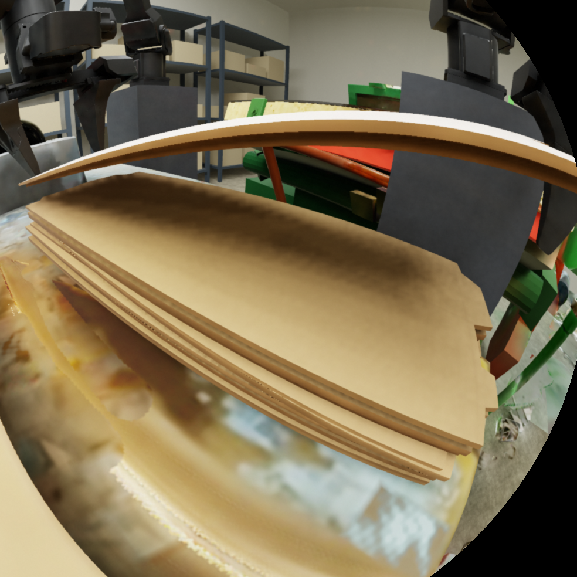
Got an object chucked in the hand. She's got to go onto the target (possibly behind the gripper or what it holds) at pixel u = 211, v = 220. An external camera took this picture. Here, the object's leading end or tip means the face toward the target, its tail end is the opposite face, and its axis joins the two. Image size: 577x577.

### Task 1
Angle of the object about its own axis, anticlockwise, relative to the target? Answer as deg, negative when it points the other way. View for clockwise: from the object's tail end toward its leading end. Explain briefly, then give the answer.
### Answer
Across its leading end, its midline runs from (81, 163) to (540, 156)
Matched to the target, that would run from (81, 163) to (540, 156)
So it's rolled about 0°
Answer: 0
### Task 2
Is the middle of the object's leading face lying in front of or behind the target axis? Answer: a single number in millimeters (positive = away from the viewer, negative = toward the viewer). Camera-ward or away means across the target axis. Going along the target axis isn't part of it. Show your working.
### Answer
Leading end at (206, 134), target at (211, 220)
Gap along the axis ≈ 44.7 mm
Pushed straight on, it lands at (205, 214)
Its miss has a component of 5.4 px away from the viewer
Scale that way ≈ 0.66 px/mm
Offset = 5.4 / 0.66 = 8.2 mm
Answer: 8.2
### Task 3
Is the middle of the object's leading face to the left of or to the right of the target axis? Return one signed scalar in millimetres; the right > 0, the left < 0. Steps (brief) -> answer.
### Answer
Leading end at (206, 134), target at (211, 220)
Gap along the axis ≈ 44.7 mm
Pushed straight on, it lands at (205, 214)
Its miss has a component of 5.7 px to the left
Scale that way ≈ 1.82 px/mm
Offset = 5.7 / 1.82 = 3.1 mm
Answer: -3.1
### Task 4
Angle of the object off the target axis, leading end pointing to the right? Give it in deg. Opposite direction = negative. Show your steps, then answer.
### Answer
Leading end at (206, 134)
10 mm back along its center line: (202, 116)
If it were straight, that would be at (206, 116)
The difference has a component of 4.1 px to the left
At about 1.99 px/mm, that's 4.1 / 1.99 = 2.1 mm
Its tail end leans asin(2.1 / 10) = 12° that way, so its leading end points to the right
Answer: 12
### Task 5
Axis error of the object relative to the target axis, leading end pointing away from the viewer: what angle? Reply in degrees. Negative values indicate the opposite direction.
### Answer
-1
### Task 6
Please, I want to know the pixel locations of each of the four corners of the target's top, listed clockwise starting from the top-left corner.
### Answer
(21, 203), (131, 170), (473, 269), (514, 456)
